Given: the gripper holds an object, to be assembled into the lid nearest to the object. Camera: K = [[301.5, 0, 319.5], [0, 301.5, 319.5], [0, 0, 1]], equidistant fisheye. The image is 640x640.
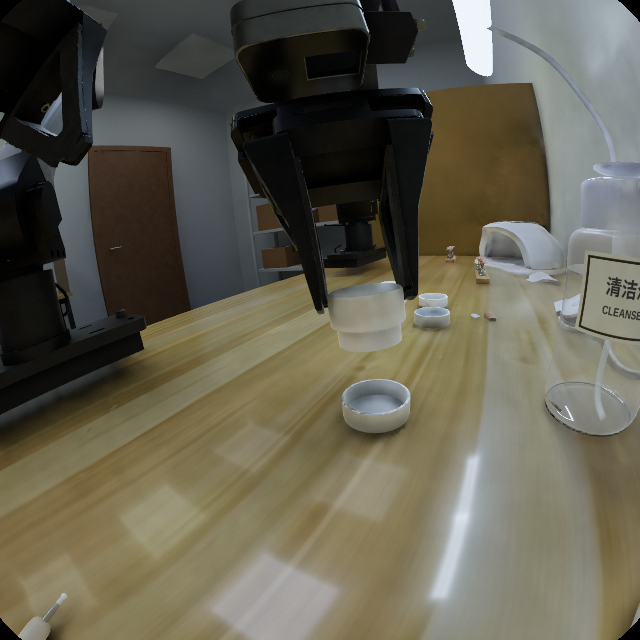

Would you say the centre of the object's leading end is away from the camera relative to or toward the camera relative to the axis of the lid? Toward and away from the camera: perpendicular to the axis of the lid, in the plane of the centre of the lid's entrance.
away

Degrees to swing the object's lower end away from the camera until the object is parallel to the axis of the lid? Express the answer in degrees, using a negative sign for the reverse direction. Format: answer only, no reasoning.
3

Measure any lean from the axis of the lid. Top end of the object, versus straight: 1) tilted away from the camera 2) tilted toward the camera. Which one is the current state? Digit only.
1
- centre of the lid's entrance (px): (376, 395)
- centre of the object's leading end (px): (370, 340)
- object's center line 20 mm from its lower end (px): (365, 297)
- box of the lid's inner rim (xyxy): [344, 380, 407, 413]
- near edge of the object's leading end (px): (370, 351)
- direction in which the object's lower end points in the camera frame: [0.15, 0.96, 0.22]
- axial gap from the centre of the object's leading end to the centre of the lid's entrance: 27.6 mm
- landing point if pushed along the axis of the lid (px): (372, 392)
